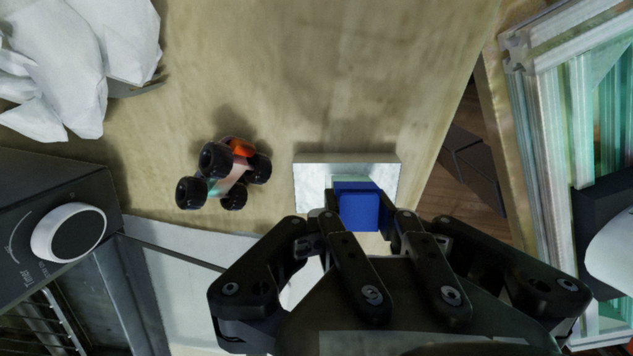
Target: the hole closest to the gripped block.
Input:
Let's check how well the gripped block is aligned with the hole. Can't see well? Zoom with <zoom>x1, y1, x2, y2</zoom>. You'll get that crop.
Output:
<zoom>300, 150, 410, 260</zoom>
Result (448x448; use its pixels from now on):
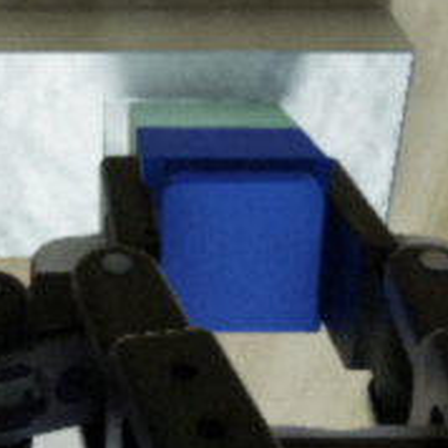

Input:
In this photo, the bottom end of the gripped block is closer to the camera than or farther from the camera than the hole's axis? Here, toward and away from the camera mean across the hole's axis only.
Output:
closer

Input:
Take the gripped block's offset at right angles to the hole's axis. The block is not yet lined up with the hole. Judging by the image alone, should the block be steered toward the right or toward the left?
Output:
Toward the left

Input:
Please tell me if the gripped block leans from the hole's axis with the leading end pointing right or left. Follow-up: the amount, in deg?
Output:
left, 6°

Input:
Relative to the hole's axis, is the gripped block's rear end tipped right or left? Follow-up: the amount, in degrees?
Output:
right, 6°

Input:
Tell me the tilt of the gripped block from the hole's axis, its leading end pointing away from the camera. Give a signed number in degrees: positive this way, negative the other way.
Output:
13

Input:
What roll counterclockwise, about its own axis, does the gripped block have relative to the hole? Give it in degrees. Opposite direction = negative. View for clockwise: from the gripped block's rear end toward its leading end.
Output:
-1
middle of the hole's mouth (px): [177, 165]
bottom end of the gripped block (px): [201, 174]
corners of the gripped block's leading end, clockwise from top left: [128, 101], [278, 101], [271, 244], [126, 244]
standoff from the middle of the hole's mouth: 7.5 mm
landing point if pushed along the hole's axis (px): [198, 156]
